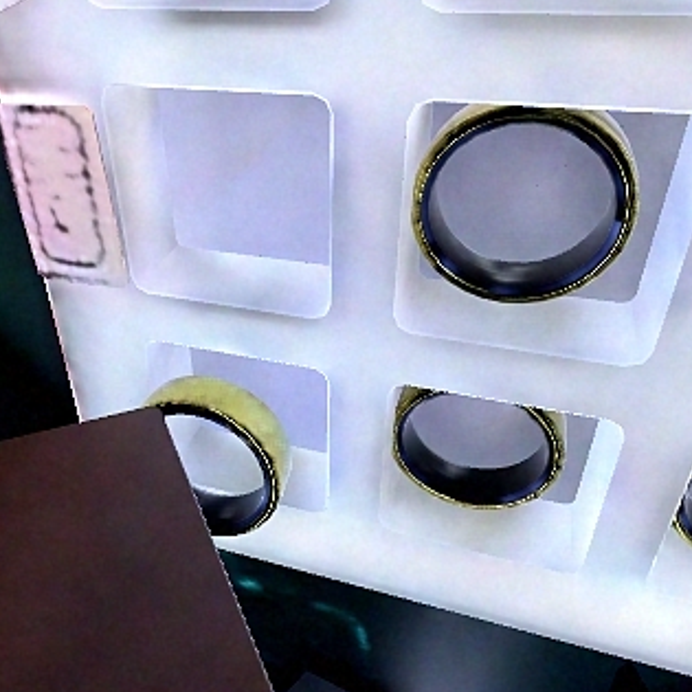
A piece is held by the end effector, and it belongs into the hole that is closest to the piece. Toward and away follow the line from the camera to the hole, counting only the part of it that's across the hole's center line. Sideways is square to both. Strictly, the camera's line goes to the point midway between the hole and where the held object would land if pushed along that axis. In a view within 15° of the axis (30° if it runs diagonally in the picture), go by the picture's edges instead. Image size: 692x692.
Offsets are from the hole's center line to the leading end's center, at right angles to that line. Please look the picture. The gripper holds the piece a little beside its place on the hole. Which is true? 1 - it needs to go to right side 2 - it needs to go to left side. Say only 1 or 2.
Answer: 1

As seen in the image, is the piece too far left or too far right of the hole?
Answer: Too far left

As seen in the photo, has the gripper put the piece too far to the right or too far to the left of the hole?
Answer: It has put it too far to the left.

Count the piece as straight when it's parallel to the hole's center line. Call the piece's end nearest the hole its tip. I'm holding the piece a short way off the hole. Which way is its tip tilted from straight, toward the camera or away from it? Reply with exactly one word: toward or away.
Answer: away
